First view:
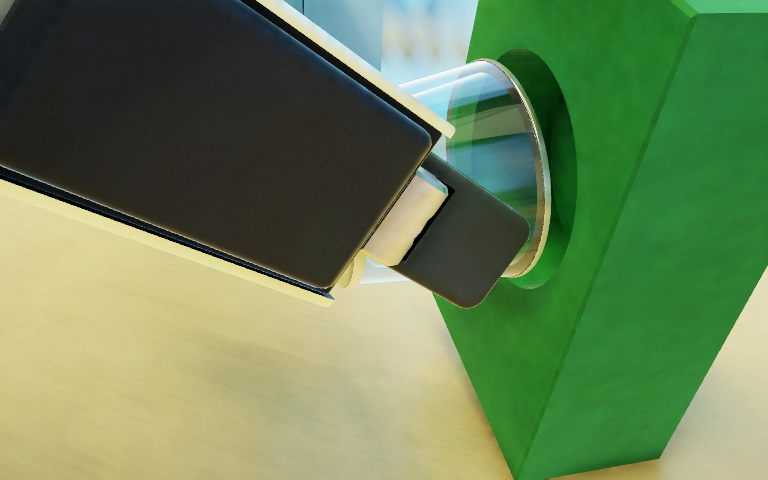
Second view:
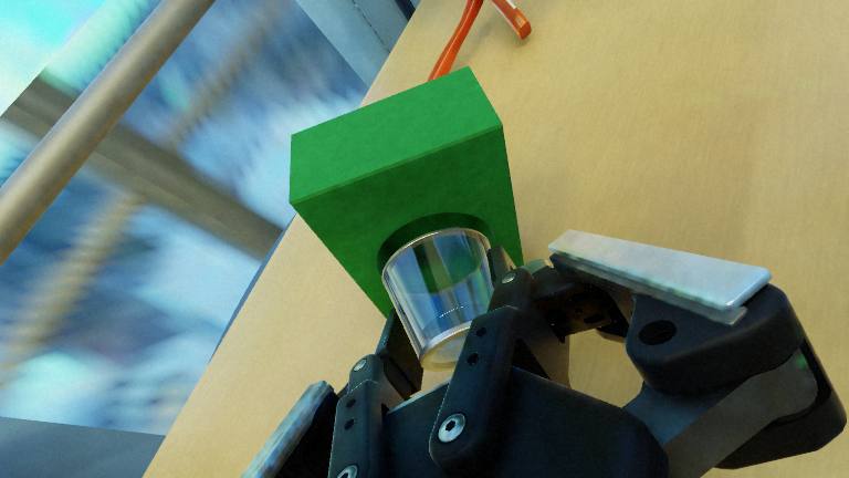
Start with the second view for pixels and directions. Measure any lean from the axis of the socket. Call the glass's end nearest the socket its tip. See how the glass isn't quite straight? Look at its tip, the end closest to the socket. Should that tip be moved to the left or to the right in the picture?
Right
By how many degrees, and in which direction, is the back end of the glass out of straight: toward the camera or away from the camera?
3°, away from the camera
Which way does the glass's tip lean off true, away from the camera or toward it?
Toward
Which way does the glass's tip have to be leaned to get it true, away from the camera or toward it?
Away
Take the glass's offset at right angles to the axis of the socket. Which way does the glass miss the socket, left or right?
left
